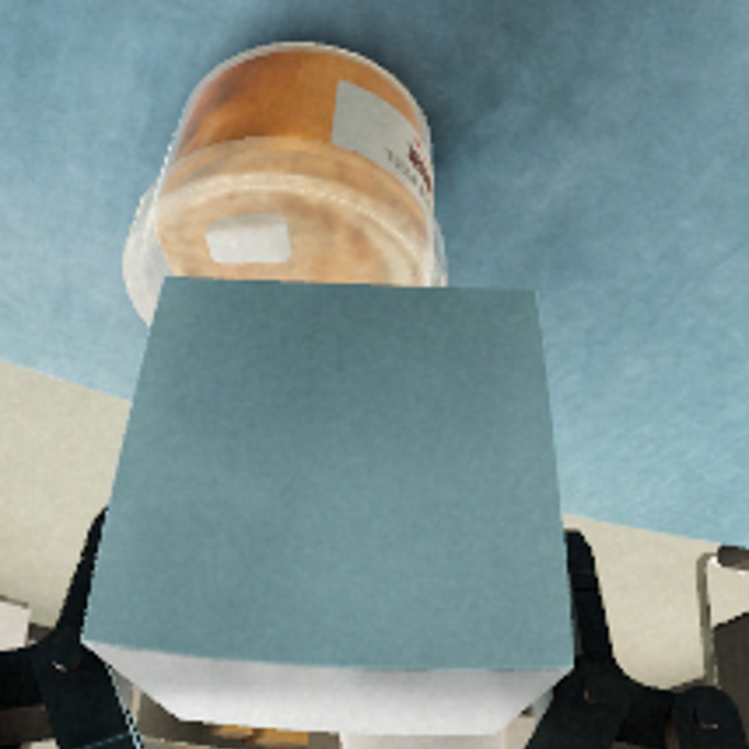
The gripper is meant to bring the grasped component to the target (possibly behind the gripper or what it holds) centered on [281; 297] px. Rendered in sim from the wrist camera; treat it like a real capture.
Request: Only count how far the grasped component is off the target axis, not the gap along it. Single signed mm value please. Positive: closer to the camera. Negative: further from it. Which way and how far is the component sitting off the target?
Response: 15.1
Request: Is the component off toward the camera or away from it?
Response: toward
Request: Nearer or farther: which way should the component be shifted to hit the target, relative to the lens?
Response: Farther
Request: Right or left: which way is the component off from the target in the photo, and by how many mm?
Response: Right, 18.1 mm
